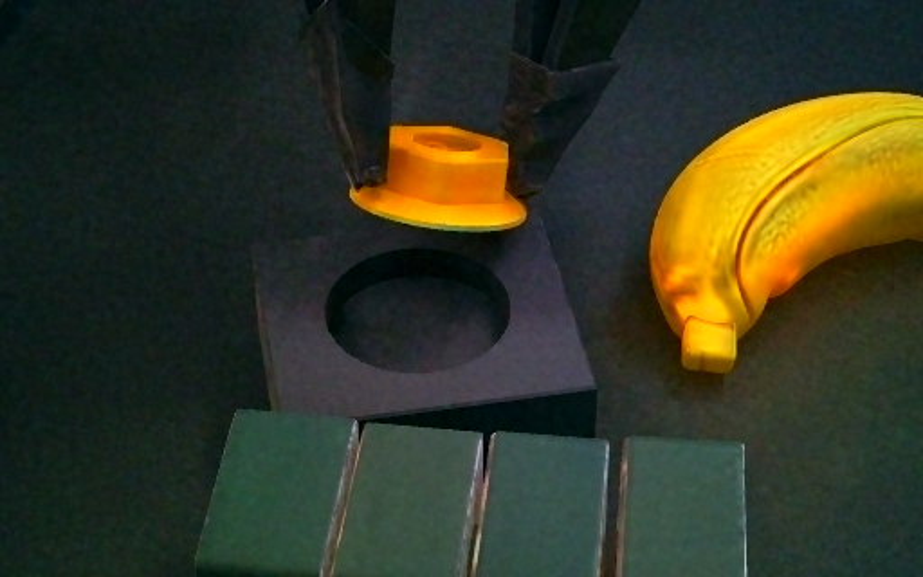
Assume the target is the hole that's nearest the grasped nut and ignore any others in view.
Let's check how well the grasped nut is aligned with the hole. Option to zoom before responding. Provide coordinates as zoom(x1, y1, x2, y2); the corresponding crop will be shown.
zoom(200, 10, 660, 470)
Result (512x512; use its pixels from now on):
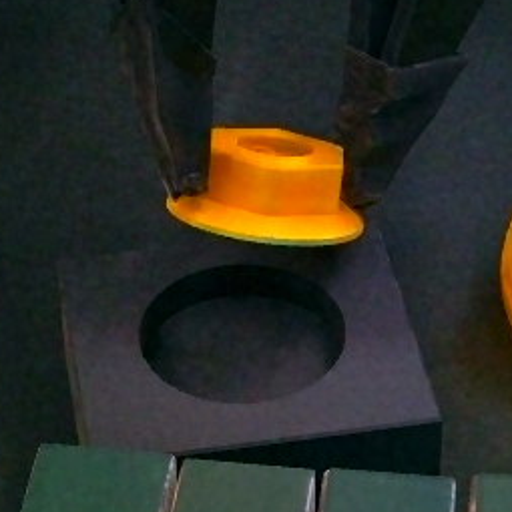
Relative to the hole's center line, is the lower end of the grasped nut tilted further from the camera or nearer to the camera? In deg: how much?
24 degrees nearer
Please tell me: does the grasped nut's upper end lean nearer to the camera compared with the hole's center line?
no
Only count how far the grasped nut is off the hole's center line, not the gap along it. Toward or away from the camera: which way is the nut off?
Away from the camera
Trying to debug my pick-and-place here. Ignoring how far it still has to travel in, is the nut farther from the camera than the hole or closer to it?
Farther
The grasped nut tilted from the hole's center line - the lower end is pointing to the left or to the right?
left
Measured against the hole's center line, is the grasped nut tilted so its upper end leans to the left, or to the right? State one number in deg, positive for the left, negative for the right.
-8
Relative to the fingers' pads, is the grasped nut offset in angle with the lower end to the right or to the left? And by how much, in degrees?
1 degree right
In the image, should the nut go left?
Yes
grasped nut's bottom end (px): (265, 215)
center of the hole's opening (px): (242, 331)
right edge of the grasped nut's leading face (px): (363, 227)
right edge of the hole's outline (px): (345, 329)
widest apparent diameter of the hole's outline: 207 px
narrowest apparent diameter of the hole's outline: 139 px
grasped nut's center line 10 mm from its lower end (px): (272, 160)
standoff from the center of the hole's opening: 15.0 mm
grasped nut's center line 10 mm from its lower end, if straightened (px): (264, 170)
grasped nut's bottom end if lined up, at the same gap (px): (240, 266)
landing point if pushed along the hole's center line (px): (266, 280)
